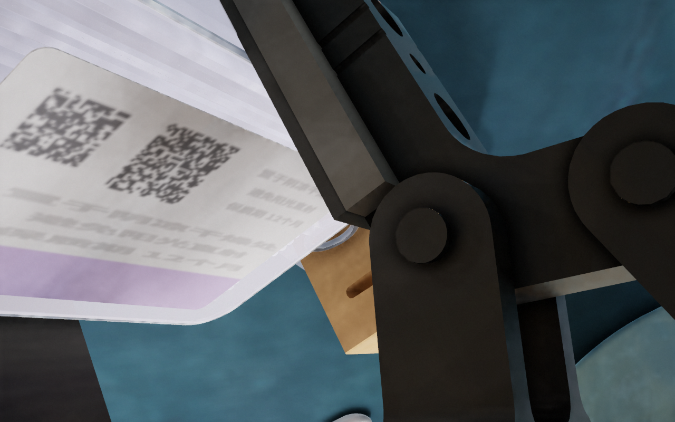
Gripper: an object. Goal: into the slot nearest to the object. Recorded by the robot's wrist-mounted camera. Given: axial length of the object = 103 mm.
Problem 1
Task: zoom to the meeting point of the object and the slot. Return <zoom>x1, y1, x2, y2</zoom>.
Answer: <zoom>240, 140, 490, 390</zoom>
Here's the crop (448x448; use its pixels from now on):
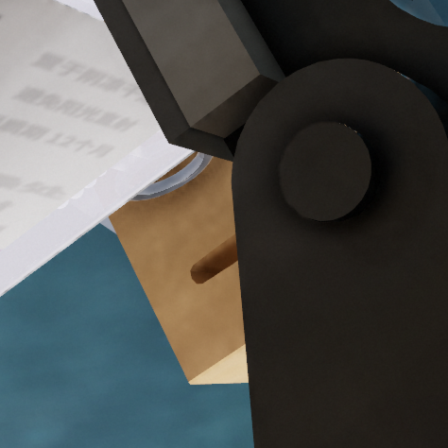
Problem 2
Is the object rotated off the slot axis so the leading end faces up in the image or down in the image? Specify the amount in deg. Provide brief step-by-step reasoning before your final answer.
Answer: Leading end at x=191, y=174
30 mm back along its center line: x=42, y=133
If it were straight, that would be at x=42, y=138
The difference has a component of 4.5 px up in the image
At about 9.96 px/mm, that's 4.5 / 9.96 = 0.5 mm
Its tail end leans asin(0.5 / 30) = 1° that way, so its leading end points down in the image
Answer: down, 1 degree
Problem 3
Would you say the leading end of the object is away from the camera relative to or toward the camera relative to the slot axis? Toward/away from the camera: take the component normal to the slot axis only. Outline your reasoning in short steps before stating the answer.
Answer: Leading end at x=191, y=174, slot at x=234, y=248
Gap along the axis ≈ 1.8 mm
Pushed straight in, it lands at x=199, y=176
Its miss has a component of 48.8 px away from the camera
Scale that way ≈ 7.28 px/mm
Offset = 48.8 / 7.28 = 6.7 mm
Answer: away
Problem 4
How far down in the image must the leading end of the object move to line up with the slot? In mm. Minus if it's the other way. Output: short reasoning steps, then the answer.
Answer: Leading end at x=191, y=174, slot at x=234, y=248
Gap along the axis ≈ 1.8 mm
Pushed straight in, it lands at x=199, y=176
Its miss has a component of 63.5 px up in the image
Scale that way ≈ 8.36 px/mm
Offset = 63.5 / 8.36 = 7.6 mm
Answer: +7.6
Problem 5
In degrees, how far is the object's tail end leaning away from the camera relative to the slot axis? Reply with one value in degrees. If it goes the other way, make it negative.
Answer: 0
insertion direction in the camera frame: [0.51, 0.15, 0.85]
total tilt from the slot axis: 1 degree
